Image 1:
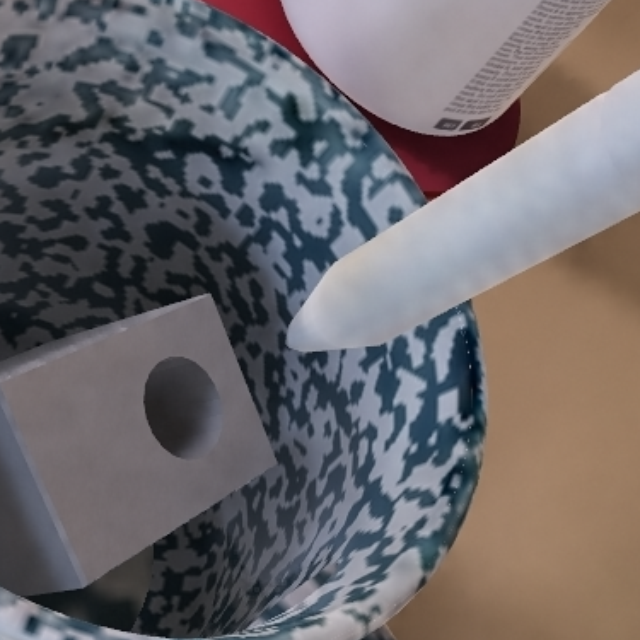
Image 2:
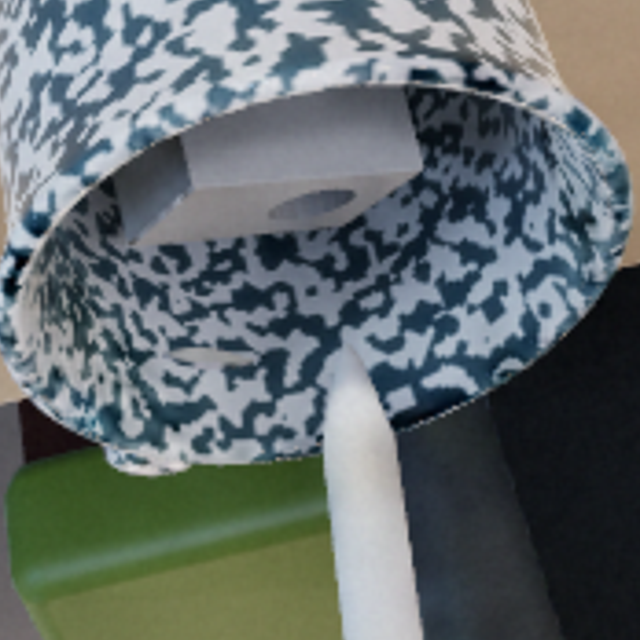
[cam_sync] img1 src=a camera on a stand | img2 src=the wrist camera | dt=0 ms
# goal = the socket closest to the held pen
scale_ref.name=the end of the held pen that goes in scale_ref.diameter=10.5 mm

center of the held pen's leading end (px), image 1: (290, 342)
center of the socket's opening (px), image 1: (184, 408)
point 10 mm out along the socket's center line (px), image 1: (238, 395)
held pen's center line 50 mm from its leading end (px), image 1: (566, 184)
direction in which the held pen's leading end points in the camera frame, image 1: [-0.63, 0.22, 0.74]
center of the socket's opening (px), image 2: (311, 205)
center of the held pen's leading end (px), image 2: (346, 344)
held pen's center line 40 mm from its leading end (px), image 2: (378, 600)
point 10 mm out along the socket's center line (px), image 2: (326, 264)
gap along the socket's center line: 24.3 mm
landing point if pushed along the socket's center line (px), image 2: (308, 194)
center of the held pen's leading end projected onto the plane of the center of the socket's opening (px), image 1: (153, 379)

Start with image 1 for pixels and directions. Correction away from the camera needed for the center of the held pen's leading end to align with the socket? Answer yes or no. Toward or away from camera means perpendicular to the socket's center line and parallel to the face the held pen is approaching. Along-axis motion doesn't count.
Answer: yes

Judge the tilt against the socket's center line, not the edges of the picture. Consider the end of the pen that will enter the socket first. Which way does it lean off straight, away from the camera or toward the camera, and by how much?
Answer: Away from the camera, 15°

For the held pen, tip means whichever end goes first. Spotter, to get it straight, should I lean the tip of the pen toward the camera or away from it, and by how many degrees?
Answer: Toward the camera, 15°

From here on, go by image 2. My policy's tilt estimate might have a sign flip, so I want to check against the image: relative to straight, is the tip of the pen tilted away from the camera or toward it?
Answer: The tip is tilted away from the camera.

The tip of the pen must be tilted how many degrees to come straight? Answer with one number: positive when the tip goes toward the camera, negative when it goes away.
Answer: +16°
